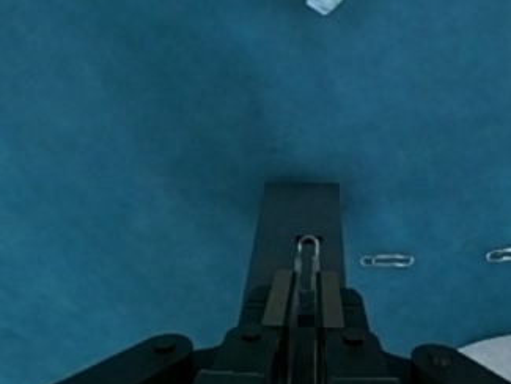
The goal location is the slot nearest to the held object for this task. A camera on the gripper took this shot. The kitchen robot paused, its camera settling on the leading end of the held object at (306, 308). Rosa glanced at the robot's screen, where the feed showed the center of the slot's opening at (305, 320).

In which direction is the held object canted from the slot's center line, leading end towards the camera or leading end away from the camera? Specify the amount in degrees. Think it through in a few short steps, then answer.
If it were straight, the held object would be seen about 43° from end-on
It's seen about 49° from end-on
Its rear end leans 49 - 43 = 6° away from the camera, so its leading end points towards the camera
Final answer: 6 degrees towards
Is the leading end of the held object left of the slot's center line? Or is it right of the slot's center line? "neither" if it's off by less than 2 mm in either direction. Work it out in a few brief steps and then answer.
Leading end at (306, 308), slot at (305, 320)
Gap along the axis ≈ 4.1 mm
Pushed straight in, it lands at (306, 316)
Its miss has a component of 0.4 px right
Scale that way ≈ 3.0 px/mm
Offset = 0.4 / 3.0 = 0.1 mm
Final answer: neither
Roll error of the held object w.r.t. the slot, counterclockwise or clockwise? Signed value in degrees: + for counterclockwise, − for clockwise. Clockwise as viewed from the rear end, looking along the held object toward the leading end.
5
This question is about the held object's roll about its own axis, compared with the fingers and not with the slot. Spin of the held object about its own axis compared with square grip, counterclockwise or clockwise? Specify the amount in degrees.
5 degrees counterclockwise
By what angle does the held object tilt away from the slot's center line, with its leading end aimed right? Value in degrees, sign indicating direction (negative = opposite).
-1
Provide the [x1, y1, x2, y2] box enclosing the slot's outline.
[288, 313, 323, 327]
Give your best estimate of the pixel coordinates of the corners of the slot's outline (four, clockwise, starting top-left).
(288, 313), (323, 314), (323, 327), (288, 326)
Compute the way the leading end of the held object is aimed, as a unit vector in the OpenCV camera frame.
[-0.01, 0.92, 0.39]
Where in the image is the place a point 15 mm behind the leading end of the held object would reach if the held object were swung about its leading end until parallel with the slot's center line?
(306, 273)
